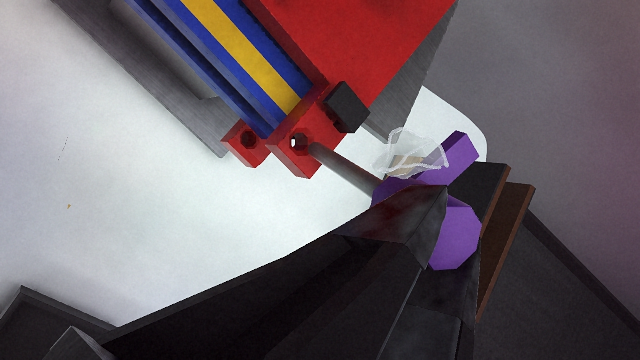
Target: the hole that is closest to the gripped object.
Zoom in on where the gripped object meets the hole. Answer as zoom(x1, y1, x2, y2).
zoom(260, 70, 370, 180)
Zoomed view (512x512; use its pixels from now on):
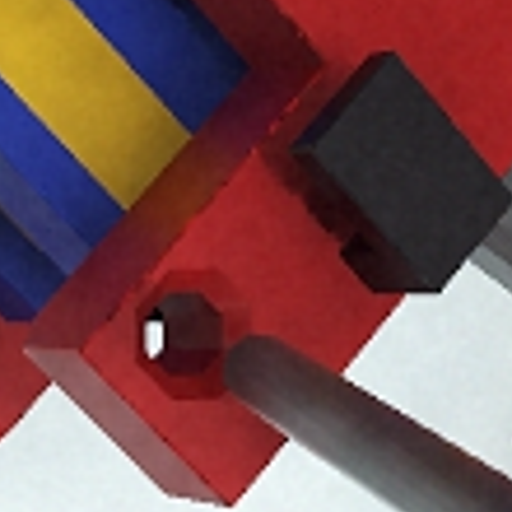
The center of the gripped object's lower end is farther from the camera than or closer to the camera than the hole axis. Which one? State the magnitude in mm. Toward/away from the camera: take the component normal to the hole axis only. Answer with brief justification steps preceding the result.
Leading end at x=237, y=356, hole at x=195, y=334
Gap along the axis ≈ 0.6 mm
Pushed straight in, it lands at x=234, y=355
Its miss has a component of 40.2 px farther from the camera
Scale that way ≈ 10.15 px/mm
Offset = 40.2 / 10.15 = 4.0 mm
=> 4.0 mm farther
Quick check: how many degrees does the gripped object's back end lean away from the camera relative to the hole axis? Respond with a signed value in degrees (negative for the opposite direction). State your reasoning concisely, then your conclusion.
Leading end at x=237, y=356
30 mm back along its center line: x=373, y=445
If it were straight, that would be at x=422, y=369
The difference has a component of 38.0 px closer to the camera
At about 11.16 px/mm, that's 38.0 / 11.16 = 3.4 mm
Its back end leans asin(3.4 / 30) = 7° that way, so its leading end points farther from the camera
=> -7
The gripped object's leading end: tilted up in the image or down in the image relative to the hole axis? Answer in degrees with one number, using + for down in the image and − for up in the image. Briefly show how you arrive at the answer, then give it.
Leading end at x=237, y=356
30 mm back along its center line: x=373, y=445
If it were straight, that would be at x=422, y=369
The difference has a component of 78.8 px down in the image
At about 13.2 px/mm, that's 78.8 / 13.2 = 6.0 mm
Its back end leans asin(6.0 / 30) = 12° that way, so its leading end points up in the image
=> -12
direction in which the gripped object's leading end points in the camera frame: [-0.36, -0.29, 0.89]
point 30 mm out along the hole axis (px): x=375, y=344
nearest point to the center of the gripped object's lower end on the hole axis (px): x=198, y=334
